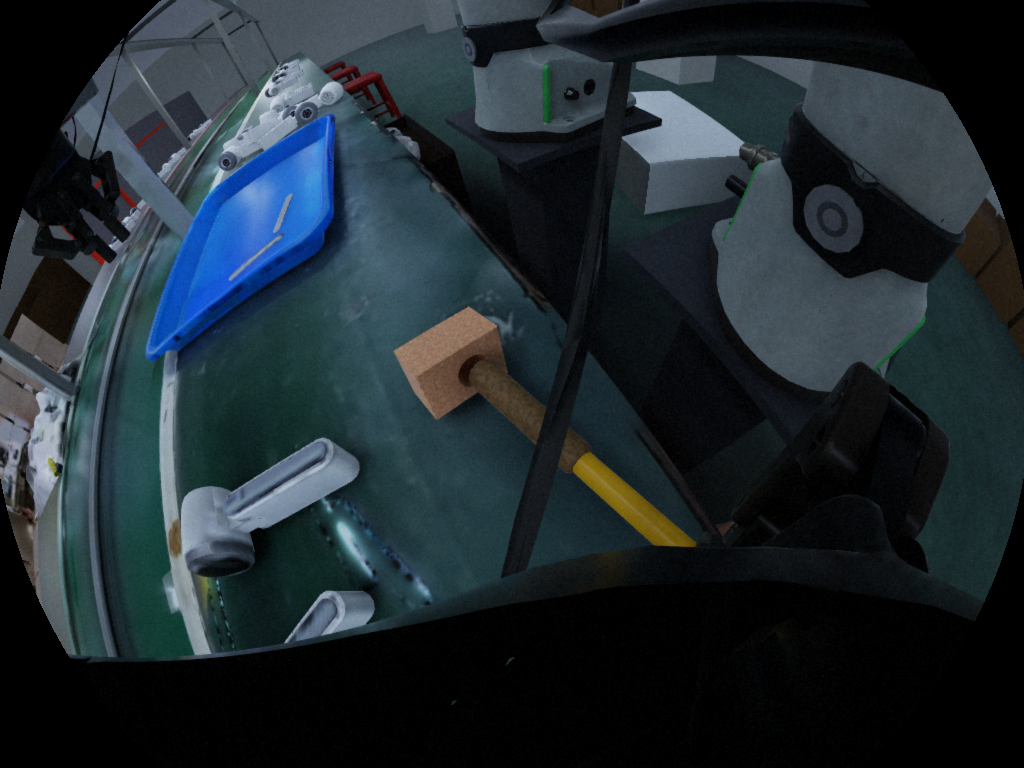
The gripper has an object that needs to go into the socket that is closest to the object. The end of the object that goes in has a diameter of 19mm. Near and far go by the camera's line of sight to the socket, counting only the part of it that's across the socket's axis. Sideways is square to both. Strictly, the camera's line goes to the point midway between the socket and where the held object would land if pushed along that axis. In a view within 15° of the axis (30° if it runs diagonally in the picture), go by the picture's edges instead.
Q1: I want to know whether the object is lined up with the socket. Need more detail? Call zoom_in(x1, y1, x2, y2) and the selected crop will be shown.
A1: zoom_in(430, 320, 570, 460)
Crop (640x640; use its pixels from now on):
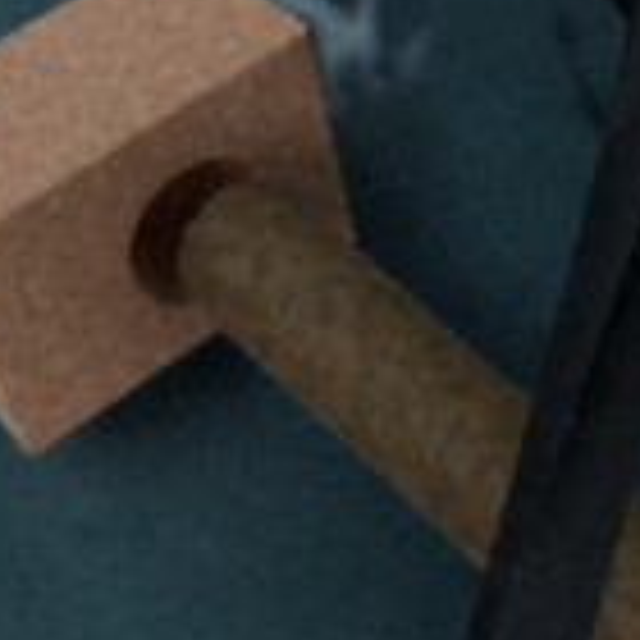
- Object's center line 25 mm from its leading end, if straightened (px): [344, 336]
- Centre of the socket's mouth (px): [201, 232]
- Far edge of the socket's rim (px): [244, 269]
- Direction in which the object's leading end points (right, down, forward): [-0.62, -0.52, 0.59]
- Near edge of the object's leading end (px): [194, 204]

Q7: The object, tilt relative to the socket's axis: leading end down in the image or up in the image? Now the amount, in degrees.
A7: 0.2 deg up

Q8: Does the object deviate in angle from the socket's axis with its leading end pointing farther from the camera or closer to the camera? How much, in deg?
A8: 1.1 deg closer
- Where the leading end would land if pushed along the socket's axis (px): [214, 222]
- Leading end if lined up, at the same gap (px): [214, 244]
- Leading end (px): [227, 233]
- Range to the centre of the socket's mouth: 21.1 cm
